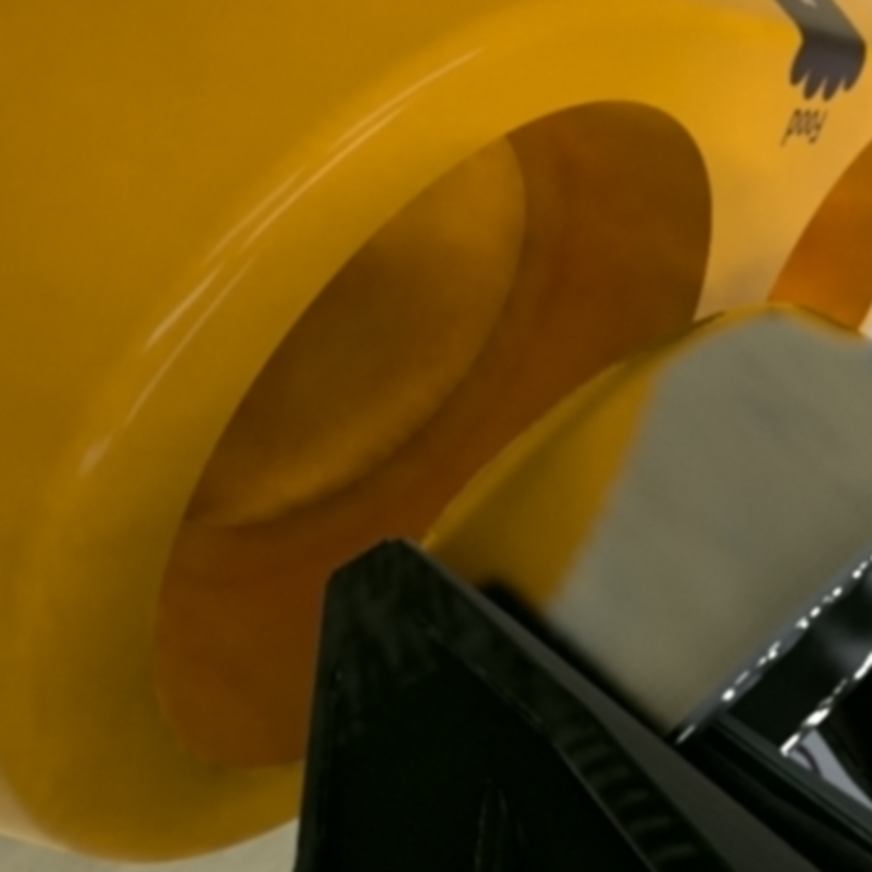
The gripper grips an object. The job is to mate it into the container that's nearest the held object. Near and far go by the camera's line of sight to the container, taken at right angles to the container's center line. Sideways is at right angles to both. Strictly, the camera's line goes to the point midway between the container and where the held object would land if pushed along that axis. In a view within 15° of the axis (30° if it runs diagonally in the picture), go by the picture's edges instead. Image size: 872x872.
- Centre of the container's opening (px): (506, 431)
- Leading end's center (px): (601, 507)
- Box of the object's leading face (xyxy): [347, 299, 796, 705]
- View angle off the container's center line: 64 degrees
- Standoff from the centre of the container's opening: 19 mm
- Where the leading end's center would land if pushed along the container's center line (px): (526, 447)
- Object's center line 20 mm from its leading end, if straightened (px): (693, 581)

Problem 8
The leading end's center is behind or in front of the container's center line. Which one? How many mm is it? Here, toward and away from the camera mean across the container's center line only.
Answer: 11 mm behind

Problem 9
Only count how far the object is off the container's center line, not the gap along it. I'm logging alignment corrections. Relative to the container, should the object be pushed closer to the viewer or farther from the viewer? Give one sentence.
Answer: It should be pushed closer to the viewer.

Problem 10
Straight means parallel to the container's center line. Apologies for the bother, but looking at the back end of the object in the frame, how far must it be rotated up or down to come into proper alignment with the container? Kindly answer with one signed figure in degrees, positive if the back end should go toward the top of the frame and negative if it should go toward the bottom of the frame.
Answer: +14°

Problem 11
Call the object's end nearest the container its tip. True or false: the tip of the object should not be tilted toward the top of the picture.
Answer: True
